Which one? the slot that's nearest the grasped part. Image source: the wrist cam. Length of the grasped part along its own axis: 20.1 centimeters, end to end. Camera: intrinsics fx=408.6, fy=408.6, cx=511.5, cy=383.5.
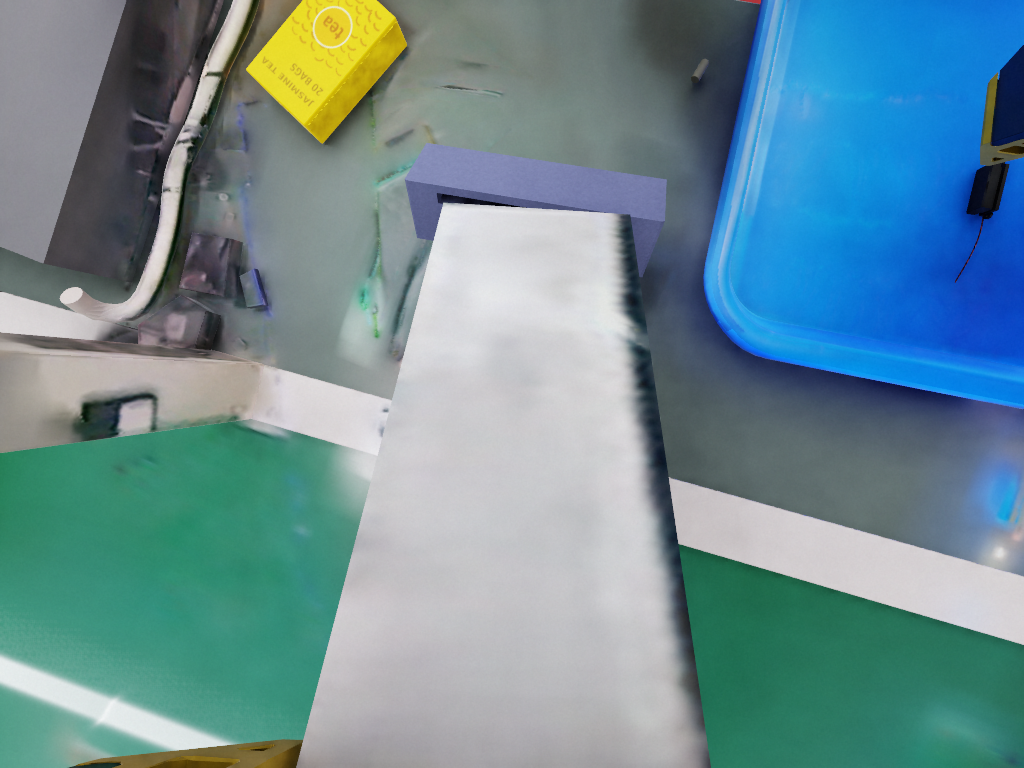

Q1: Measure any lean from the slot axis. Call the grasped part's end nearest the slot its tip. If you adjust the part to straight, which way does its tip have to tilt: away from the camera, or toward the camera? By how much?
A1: Toward the camera, 3 degrees
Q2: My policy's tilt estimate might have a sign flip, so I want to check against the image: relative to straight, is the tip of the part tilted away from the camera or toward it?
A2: The tip is tilted away from the camera.
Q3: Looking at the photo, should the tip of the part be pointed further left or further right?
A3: It should be pointed further right.
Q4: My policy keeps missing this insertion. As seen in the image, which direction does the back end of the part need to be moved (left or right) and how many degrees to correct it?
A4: Left, 8 degrees
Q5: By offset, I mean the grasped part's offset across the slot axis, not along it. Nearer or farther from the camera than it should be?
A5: nearer
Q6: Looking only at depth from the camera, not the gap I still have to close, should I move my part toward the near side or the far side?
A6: Toward the far side.
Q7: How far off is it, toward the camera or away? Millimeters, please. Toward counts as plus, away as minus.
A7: +22.7 mm
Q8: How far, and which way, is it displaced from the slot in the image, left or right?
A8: 10.7 mm right
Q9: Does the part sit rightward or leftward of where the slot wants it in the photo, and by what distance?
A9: Rightward, 10.7 mm
